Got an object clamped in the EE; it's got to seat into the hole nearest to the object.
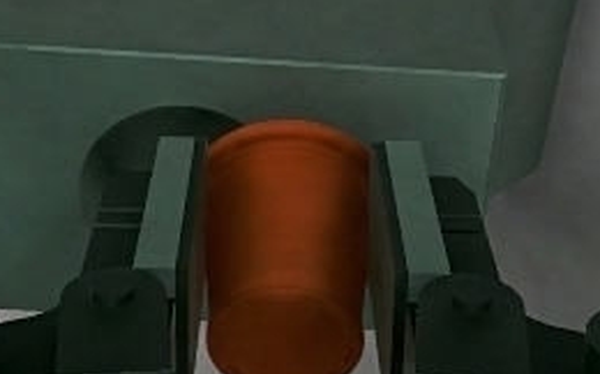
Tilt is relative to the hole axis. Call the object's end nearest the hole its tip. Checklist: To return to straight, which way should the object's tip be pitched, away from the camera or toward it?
The tip should be pitched 9° away from the camera.

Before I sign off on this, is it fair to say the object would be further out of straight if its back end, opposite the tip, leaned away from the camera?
Yes

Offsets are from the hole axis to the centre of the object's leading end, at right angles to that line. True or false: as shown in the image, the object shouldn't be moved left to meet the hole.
False

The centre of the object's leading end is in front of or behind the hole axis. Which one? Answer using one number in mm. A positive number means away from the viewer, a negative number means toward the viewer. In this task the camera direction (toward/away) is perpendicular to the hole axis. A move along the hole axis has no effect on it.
-6

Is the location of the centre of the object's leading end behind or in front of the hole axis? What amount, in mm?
In front, 6 mm
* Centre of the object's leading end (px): (287, 194)
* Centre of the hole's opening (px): (182, 194)
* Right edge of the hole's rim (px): (285, 200)
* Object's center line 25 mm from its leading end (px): (285, 324)
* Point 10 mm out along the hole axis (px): (177, 233)
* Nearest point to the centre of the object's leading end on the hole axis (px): (178, 221)
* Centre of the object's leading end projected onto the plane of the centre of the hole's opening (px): (287, 168)
